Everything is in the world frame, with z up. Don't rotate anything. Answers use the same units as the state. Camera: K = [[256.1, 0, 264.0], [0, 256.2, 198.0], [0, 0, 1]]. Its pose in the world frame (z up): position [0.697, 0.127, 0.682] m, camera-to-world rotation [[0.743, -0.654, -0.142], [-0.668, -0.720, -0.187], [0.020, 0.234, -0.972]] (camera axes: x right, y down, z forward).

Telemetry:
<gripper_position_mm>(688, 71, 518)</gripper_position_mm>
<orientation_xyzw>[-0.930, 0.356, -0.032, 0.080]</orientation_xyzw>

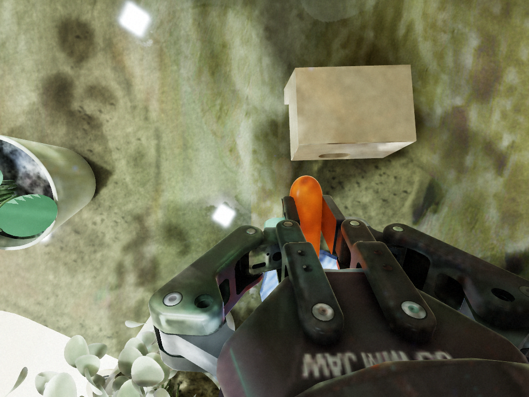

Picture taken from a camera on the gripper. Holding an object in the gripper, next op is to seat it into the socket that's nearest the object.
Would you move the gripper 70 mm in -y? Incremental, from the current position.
(0, -70, 0)
